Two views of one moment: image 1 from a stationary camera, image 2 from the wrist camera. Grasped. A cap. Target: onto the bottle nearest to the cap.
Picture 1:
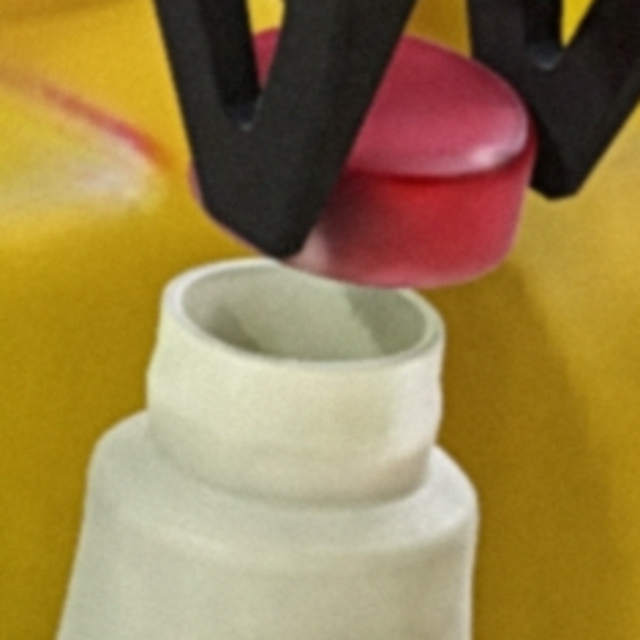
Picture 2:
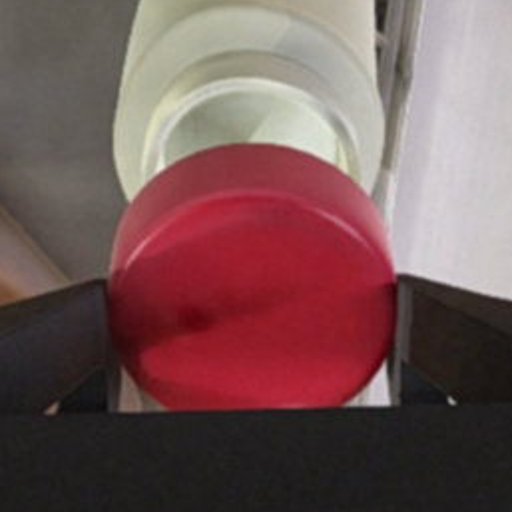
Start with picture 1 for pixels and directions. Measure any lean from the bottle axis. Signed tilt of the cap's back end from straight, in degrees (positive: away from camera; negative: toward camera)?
-7°
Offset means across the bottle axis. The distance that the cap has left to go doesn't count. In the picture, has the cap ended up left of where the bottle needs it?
No
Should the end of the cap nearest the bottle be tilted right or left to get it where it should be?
right
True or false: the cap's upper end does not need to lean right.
true
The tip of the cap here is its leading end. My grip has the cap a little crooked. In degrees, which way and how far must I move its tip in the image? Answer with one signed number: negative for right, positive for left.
-5°
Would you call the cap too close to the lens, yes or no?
Yes
